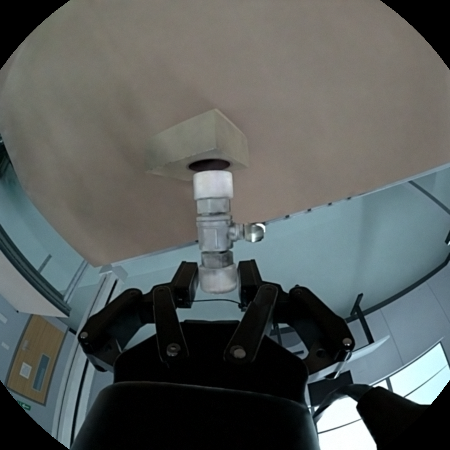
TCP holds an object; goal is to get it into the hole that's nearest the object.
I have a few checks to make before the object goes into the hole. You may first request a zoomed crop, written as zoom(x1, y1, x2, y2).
zoom(120, 140, 300, 320)
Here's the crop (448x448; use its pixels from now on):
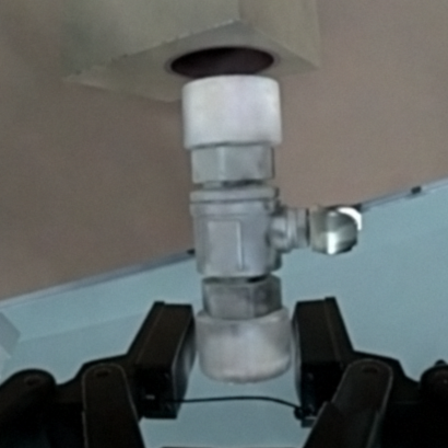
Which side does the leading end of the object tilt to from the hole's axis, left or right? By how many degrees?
1° right
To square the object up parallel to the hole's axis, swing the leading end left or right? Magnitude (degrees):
1° left
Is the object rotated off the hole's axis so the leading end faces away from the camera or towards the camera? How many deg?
2° towards
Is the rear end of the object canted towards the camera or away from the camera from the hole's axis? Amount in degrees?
2° away
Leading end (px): [230, 86]
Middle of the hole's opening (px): [222, 64]
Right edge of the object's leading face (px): [278, 84]
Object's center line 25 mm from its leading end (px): [233, 157]
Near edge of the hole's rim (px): [220, 47]
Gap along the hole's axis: 7 mm
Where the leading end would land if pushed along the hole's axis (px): [228, 66]
